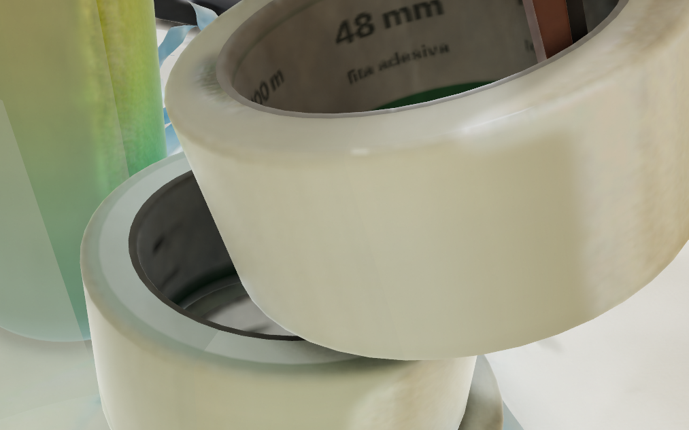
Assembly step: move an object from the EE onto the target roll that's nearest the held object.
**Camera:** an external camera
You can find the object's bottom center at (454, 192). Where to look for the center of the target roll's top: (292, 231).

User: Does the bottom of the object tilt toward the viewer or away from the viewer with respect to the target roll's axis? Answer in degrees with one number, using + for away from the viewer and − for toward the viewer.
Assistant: 3
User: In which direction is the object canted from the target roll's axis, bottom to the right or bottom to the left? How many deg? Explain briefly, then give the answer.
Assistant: Bottom at (454, 192)
30 mm back along its center line: (429, 80)
If it were straight, that would be at (474, 74)
The difference has a component of 44.4 px to the left
At about 4.69 px/mm, that's 44.4 / 4.69 = 9.5 mm
Its top leans asin(9.5 / 30) = 18° that way, so its bottom points to the right
Final answer: Right, 18°
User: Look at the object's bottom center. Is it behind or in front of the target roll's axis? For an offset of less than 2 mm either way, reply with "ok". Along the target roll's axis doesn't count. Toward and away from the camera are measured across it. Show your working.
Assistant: Bottom at (454, 192), target roll at (292, 231)
Gap along the axis ≈ 20.2 mm
Pushed straight on, it lands at (442, 261)
Its miss has a component of 14.4 px toward the viewer
Scale that way ≈ 2.31 px/mm
Offset = 14.4 / 2.31 = 6.2 mm
Final answer: In front
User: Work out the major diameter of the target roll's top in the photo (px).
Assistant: 416 px
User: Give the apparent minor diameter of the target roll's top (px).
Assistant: 243 px
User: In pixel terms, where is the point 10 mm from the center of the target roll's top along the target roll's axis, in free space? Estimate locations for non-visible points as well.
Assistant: (293, 198)
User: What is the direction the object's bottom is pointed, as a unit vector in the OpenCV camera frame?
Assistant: [0.26, 0.79, 0.56]
